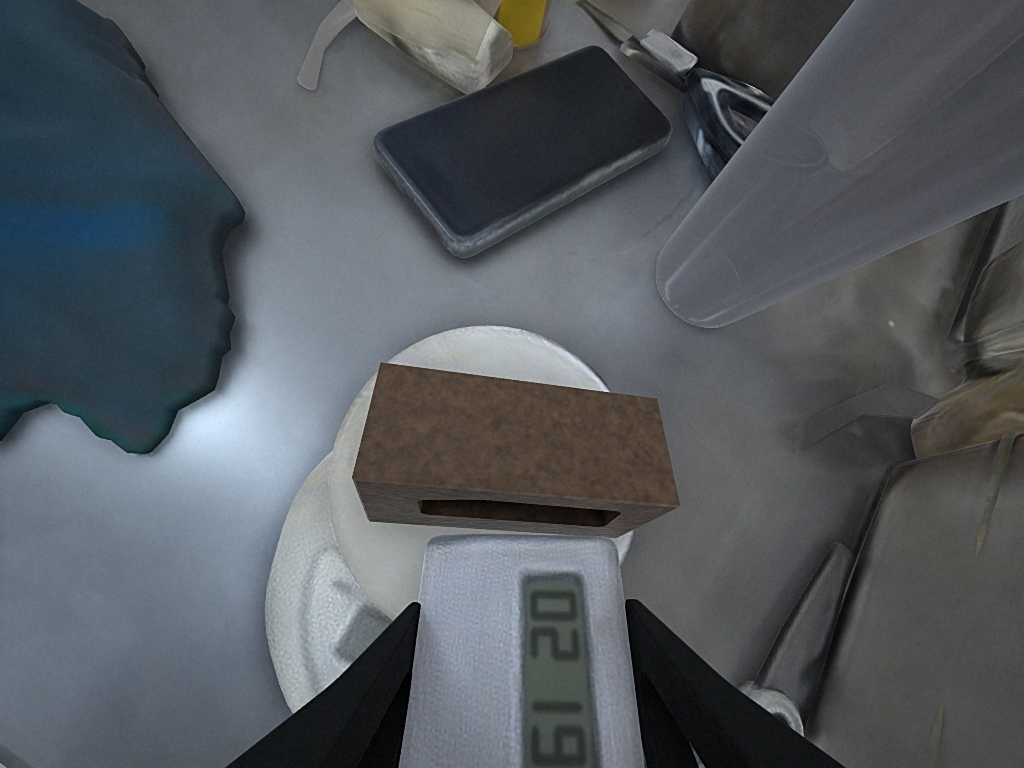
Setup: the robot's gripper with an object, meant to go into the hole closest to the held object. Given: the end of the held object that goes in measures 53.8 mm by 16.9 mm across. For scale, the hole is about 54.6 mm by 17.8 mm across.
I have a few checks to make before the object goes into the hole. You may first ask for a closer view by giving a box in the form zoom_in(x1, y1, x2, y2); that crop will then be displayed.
zoom_in(280, 318, 730, 768)
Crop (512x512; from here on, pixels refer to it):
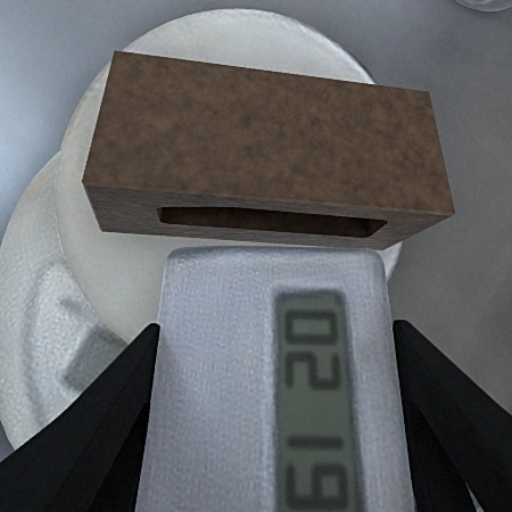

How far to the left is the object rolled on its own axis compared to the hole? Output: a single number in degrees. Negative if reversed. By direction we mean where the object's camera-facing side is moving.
12

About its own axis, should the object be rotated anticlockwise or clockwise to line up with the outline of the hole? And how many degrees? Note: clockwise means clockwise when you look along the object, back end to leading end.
12° clockwise

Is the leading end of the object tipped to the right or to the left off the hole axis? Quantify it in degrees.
0°

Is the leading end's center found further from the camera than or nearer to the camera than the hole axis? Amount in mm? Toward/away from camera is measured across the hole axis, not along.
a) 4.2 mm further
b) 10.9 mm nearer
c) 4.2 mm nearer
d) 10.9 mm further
d

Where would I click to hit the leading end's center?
[275, 251]

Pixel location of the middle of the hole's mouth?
[273, 221]

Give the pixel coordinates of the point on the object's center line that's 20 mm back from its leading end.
[274, 344]

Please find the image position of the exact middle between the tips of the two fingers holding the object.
[275, 344]

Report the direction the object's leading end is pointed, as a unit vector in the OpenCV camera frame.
[0.02, -0.83, 0.55]

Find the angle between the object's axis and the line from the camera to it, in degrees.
78

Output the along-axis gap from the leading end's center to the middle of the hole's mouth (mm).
4.5

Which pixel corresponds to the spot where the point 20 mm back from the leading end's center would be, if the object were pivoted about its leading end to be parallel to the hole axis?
[274, 344]

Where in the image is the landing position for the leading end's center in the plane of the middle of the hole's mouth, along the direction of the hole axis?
[275, 233]

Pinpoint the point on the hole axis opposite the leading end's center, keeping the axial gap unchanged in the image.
[273, 241]
